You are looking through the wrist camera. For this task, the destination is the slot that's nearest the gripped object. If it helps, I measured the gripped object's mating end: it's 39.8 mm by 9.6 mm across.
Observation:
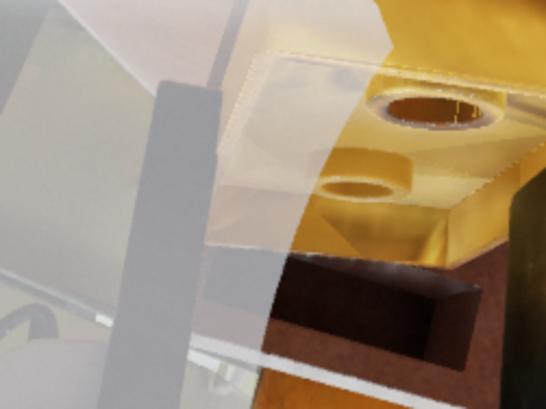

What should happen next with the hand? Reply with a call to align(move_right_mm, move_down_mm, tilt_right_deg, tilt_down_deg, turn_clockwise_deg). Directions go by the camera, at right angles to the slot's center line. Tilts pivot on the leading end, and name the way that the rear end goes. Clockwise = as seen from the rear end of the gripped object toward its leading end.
align(7.7, 8.0, 0, 3, 10)
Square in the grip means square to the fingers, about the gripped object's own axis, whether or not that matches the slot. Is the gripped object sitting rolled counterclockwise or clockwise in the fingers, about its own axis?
Counterclockwise
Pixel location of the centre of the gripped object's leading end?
x=324, y=223
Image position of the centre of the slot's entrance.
x=346, y=292
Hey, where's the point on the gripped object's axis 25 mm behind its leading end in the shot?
x=357, y=188
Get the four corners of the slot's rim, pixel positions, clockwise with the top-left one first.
x=228, y=211, x=483, y=287, x=463, y=372, x=201, y=297
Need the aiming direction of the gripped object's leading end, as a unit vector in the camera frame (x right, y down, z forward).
[-0.25, 0.36, 0.90]
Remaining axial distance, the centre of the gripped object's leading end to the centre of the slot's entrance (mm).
Hard to tell from nearly end-on: probably 17 to 38 mm. A side view would help.
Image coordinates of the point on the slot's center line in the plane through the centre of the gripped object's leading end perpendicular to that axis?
x=375, y=280
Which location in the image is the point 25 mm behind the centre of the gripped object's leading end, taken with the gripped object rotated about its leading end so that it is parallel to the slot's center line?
x=357, y=197
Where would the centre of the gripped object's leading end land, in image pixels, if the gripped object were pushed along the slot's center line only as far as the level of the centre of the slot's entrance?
x=301, y=240
